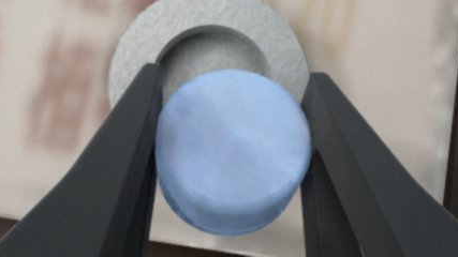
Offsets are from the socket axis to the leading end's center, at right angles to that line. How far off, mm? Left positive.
-2.3 mm
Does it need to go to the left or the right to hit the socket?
left
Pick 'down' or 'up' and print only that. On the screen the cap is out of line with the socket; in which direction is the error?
down
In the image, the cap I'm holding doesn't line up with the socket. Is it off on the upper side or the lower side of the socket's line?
lower
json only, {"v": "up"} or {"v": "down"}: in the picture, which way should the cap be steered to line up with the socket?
{"v": "up"}
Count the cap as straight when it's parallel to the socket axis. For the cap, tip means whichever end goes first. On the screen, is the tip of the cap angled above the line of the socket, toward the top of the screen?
No
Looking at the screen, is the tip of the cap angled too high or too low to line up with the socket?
Too low
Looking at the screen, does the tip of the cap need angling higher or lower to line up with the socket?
Higher
